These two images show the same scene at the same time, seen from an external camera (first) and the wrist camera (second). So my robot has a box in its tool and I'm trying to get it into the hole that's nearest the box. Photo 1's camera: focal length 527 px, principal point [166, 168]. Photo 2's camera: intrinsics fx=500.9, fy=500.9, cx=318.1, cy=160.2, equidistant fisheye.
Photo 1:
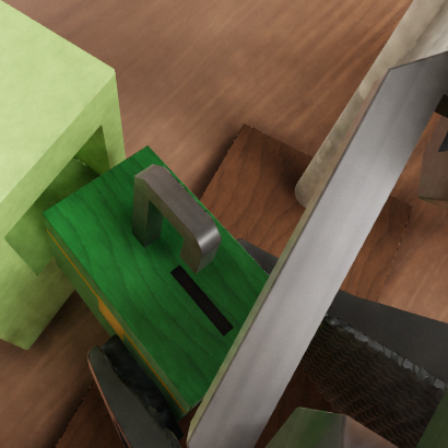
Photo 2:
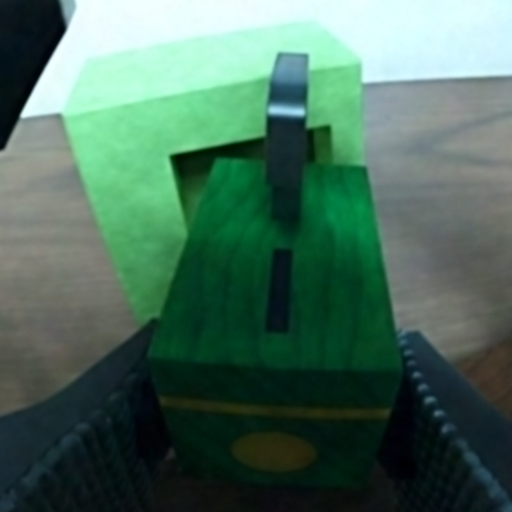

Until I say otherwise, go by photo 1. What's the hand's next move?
Swing the box's back end 14.7° toward the top of the picture and 6.7° to the far side, pivoting on its leading end. Turn it 7.3° counterclockwise, as seen from its back end. Shift the box 4.5 mm toward the bottom of the picture and 2.0 mm to the near side. Then guide it straight in.
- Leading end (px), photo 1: [99, 207]
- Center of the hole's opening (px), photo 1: [67, 206]
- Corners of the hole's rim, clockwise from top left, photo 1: [101, 123], [112, 182], [37, 276], [3, 238]
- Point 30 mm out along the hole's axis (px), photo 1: [157, 268]
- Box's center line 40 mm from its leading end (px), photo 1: [194, 323]
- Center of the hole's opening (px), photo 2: [261, 210]
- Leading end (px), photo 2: [288, 227]
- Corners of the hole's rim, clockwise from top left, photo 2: [168, 154], [331, 124], [337, 254], [201, 284]
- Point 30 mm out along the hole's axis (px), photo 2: [291, 298]
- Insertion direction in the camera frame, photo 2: [-0.28, -0.48, 0.83]
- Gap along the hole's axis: 7.2 mm
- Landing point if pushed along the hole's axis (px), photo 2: [281, 209]
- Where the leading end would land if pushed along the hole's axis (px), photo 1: [78, 193]

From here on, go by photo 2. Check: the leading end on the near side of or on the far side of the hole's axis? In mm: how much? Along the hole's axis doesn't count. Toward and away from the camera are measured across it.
Far side, 1.9 mm
